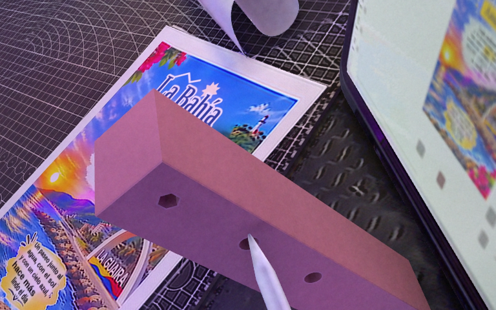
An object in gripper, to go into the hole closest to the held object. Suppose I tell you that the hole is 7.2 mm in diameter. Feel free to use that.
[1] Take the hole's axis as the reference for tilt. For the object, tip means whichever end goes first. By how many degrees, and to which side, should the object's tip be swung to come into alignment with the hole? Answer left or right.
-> 6 degrees, right
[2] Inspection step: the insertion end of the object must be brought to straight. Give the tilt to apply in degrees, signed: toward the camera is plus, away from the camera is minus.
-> 9°
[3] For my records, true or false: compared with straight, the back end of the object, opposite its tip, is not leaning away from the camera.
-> True
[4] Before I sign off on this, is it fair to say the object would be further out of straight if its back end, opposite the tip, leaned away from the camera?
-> No
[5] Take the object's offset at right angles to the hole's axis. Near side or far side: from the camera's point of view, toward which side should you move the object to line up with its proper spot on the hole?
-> Far side
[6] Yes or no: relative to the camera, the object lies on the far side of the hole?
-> No
